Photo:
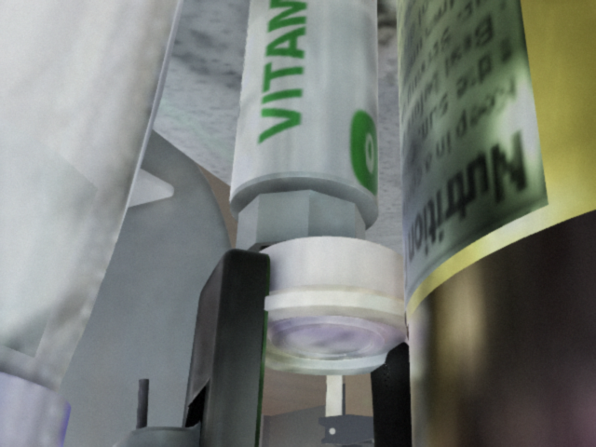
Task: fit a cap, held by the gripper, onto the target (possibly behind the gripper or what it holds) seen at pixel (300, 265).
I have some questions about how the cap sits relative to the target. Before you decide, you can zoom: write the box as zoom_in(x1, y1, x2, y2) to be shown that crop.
zoom_in(160, 140, 460, 440)
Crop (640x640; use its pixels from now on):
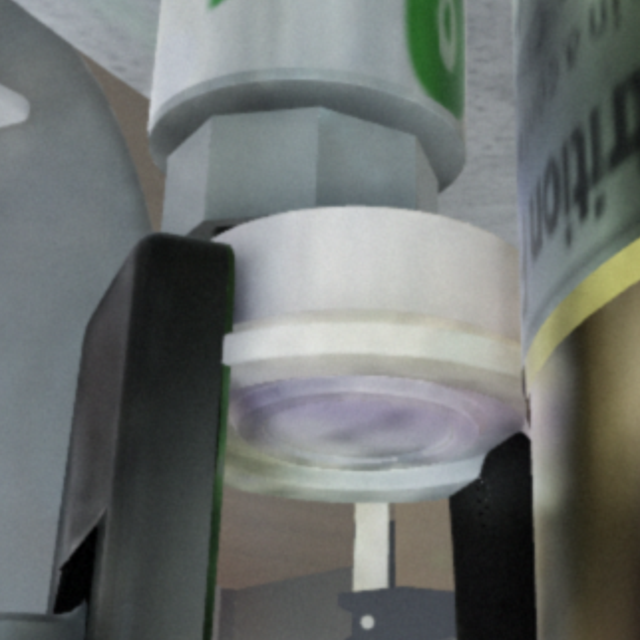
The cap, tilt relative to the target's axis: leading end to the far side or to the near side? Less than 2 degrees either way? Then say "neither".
Far side
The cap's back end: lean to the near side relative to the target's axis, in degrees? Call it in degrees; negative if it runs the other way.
5
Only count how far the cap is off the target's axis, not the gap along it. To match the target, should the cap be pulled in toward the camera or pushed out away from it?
Pushed out
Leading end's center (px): [358, 285]
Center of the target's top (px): [299, 267]
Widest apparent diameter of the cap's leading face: 354 px
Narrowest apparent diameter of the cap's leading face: 152 px
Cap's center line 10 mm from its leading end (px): [358, 402]
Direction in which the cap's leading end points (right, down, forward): [0.02, -0.87, 0.50]
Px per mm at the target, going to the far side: 4.3
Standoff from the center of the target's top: 2.9 mm
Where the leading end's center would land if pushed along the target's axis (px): [359, 253]
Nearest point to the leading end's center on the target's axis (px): [297, 299]
